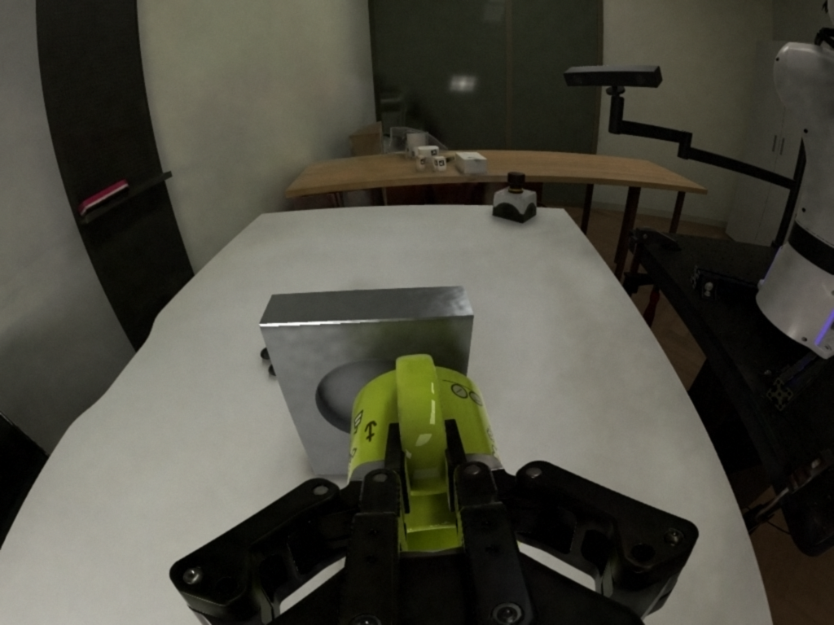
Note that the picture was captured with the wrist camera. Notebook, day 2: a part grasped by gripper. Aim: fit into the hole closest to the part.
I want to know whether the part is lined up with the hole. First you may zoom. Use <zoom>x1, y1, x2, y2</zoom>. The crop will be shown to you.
<zoom>200, 275, 550, 625</zoom>
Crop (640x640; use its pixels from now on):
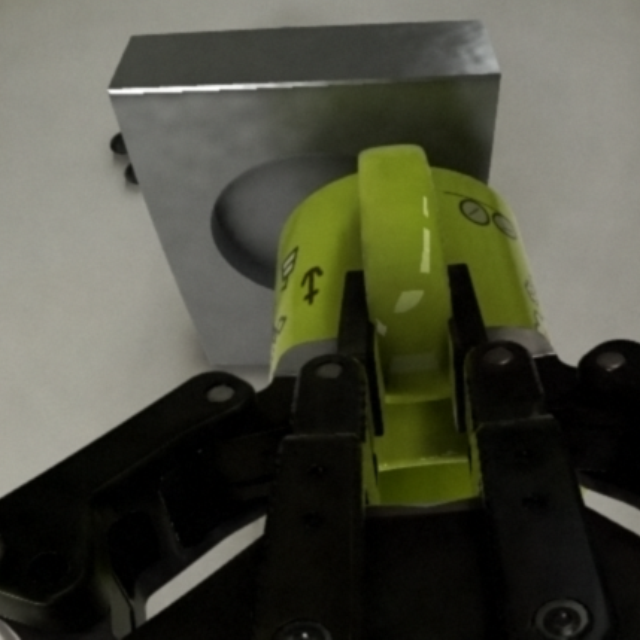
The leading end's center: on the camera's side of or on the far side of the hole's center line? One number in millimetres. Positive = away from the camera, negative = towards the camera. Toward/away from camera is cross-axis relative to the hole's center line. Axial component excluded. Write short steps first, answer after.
Leading end at (399, 252), hole at (322, 234)
Gap along the axis ≈ 18.8 mm
Pushed straight in, it lands at (395, 212)
Its miss has a component of 19.4 px towards the camera
Scale that way ≈ 1.76 px/mm
Offset = 19.4 / 1.76 = 11.0 mm
Answer: -11.0
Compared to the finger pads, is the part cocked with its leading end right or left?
left
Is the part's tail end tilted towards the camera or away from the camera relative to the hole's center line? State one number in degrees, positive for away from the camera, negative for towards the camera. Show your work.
Leading end at (399, 252)
50 mm back along its center line: (412, 377)
If it were straight, that would be at (411, 379)
The difference has a component of 1.9 px towards the camera
At about 1.52 px/mm, that's 1.9 / 1.52 = 1.2 mm
Its tail end leans asin(1.2 / 50) = 1° that way, so its leading end points away from the camera
Answer: -1
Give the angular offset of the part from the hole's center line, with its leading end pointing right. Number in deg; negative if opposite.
0
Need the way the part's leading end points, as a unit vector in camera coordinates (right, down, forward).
[-0.08, -0.56, 0.83]
